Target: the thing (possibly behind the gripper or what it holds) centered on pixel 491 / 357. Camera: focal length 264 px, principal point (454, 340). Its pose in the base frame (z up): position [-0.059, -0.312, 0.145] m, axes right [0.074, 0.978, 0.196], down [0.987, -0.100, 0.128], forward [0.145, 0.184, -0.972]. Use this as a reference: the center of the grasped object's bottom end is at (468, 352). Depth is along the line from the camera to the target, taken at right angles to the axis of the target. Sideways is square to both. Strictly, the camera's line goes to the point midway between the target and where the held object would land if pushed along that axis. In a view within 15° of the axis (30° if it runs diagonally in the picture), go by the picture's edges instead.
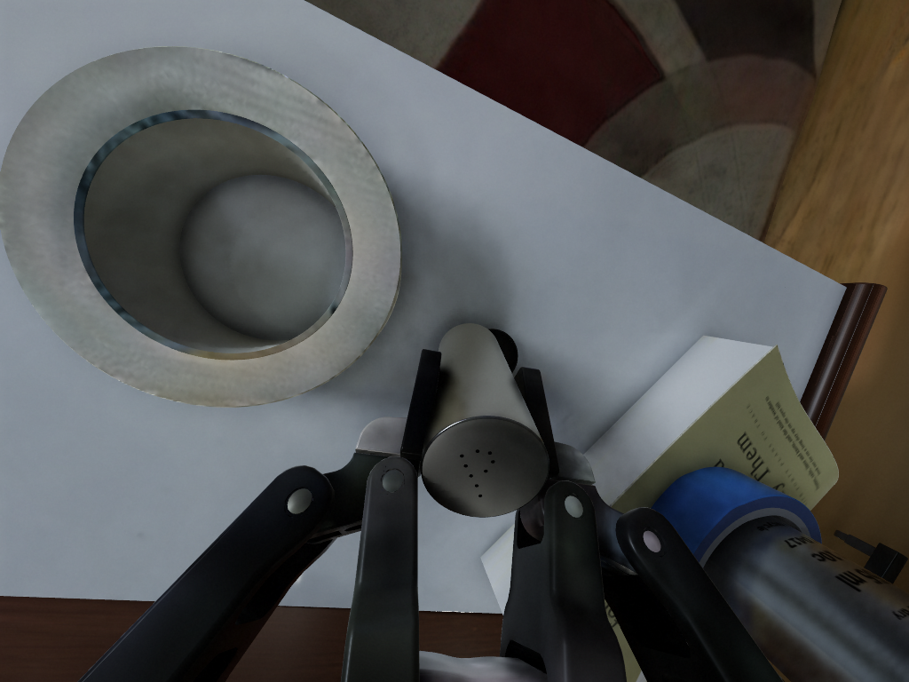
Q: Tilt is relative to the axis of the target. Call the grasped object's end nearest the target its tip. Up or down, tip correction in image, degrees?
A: Down 16°
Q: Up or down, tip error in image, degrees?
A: Up 16°
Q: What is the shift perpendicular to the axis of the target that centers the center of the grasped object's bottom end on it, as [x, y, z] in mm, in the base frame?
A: [6.1, 14.7, 0.0]
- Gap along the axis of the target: 8.4 mm
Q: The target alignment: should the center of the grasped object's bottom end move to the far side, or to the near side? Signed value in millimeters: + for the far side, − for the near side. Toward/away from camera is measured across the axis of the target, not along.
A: 15.4
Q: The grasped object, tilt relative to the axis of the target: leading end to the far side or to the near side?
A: Far side
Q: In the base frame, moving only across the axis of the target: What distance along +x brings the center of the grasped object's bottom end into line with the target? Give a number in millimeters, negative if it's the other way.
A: 6.1
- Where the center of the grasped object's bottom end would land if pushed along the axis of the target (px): (465, 349)
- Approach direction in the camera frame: [-0.20, -0.13, 0.97]
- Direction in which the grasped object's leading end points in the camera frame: [0.00, -0.33, 0.94]
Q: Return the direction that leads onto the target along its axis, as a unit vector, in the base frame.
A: [0.00, 0.00, -1.00]
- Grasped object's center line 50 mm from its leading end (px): (476, 407)
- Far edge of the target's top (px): (513, 371)
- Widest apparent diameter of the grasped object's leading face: 61 px
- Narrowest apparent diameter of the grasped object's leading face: 56 px
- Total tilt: 16°
